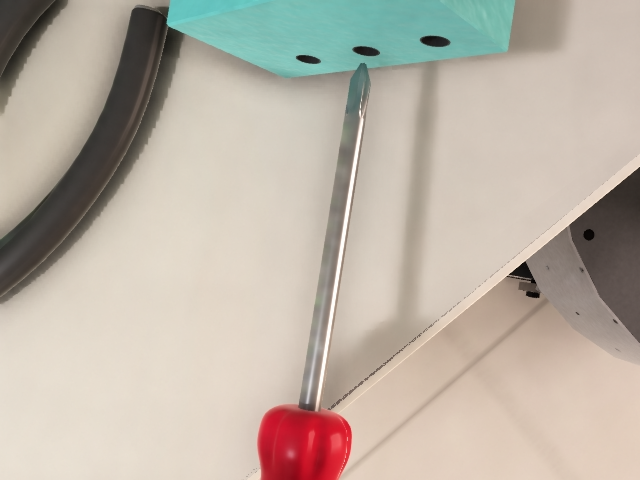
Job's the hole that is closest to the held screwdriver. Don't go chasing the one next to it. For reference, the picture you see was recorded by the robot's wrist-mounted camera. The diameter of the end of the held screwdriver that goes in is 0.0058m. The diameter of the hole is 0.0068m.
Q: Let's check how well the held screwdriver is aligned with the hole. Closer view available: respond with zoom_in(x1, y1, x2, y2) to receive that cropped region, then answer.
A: zoom_in(280, 30, 440, 190)
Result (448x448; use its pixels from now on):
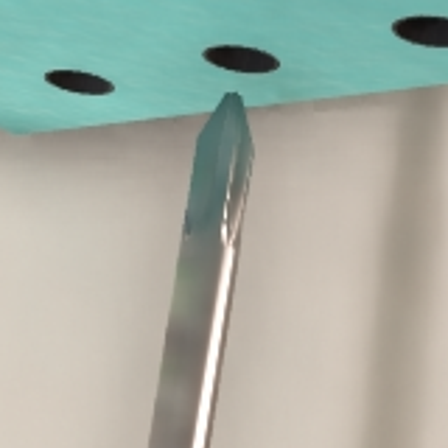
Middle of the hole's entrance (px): (241, 59)
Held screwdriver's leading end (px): (233, 94)
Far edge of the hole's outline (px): (239, 71)
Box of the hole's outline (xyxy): [206, 46, 275, 72]
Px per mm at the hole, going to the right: 10.3
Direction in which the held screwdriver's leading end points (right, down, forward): [0.16, -0.98, 0.12]
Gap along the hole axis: 0.0041 m
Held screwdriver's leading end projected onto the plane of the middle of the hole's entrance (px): (240, 52)
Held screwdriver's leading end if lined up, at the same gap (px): (234, 100)
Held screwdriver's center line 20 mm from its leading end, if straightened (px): (202, 298)

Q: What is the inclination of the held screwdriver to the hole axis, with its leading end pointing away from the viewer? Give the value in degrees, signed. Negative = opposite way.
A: 5

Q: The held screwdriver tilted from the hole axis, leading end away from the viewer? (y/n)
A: Yes

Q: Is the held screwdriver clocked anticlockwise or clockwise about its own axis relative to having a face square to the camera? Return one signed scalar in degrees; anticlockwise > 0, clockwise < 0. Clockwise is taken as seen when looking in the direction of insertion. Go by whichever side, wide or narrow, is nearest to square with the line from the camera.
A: 30

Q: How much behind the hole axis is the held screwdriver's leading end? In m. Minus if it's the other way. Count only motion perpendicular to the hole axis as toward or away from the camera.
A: -0.0019

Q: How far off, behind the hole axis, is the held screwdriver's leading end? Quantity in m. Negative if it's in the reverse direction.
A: -0.0019
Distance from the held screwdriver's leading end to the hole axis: 0.0019 m
